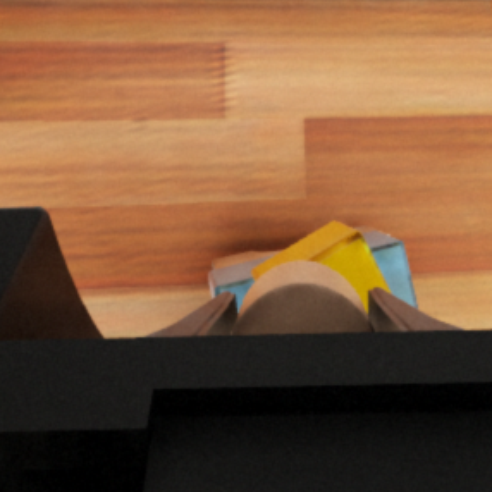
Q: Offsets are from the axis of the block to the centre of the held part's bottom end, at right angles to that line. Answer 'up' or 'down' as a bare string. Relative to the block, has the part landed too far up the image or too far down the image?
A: up
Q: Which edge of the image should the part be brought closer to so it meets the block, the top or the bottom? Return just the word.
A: bottom
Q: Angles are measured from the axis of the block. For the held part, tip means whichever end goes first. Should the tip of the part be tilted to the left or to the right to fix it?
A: The tip should be tilted to the left.
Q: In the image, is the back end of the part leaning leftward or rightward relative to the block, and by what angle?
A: Leftward, 11°
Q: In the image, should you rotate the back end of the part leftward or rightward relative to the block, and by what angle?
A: Rightward, 11°
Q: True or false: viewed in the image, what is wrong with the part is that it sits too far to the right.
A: False
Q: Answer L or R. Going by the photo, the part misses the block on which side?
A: L
